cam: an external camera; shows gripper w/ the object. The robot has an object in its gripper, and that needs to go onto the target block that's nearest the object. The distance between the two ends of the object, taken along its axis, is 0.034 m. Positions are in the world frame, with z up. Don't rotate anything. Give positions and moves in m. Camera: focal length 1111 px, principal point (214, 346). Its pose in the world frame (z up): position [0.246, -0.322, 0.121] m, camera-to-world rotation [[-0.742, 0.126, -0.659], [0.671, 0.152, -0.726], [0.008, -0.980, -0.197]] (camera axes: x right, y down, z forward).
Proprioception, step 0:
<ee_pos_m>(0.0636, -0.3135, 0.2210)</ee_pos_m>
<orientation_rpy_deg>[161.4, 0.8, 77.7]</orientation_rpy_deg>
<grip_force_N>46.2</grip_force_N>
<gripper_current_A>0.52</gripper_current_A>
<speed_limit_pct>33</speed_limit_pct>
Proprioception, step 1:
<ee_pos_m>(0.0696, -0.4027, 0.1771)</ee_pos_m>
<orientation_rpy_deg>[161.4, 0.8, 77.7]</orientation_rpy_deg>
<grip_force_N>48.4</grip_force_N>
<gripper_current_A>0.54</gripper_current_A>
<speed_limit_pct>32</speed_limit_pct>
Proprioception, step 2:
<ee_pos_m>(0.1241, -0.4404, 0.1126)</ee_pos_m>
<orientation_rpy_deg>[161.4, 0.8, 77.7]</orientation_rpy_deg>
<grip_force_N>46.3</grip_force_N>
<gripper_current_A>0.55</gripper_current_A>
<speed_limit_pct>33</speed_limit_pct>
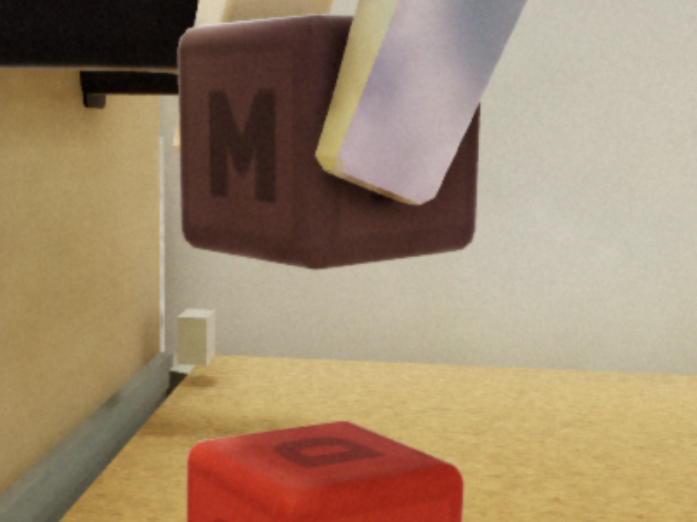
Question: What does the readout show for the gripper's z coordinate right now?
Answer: 0.1126

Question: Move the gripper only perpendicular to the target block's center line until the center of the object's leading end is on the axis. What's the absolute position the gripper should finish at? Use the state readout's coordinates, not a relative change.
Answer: (0.1240, -0.4401, 0.1126)
